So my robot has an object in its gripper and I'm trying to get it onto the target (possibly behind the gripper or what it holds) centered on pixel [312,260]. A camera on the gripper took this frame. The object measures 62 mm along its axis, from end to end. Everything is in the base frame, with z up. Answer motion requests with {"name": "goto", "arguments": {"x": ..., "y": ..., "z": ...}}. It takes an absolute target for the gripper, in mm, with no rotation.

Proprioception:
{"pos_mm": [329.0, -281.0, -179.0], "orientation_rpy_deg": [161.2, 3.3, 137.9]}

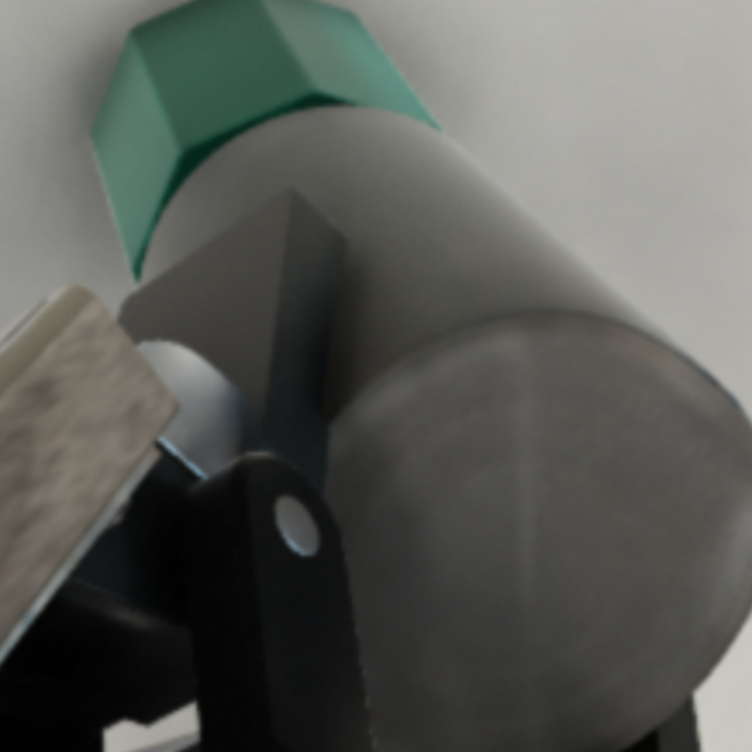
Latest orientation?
[161.2, 3.3, 137.9]

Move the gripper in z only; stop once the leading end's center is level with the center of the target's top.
{"name": "goto", "arguments": {"x": 329.0, "y": -281.0, "z": -181.8}}
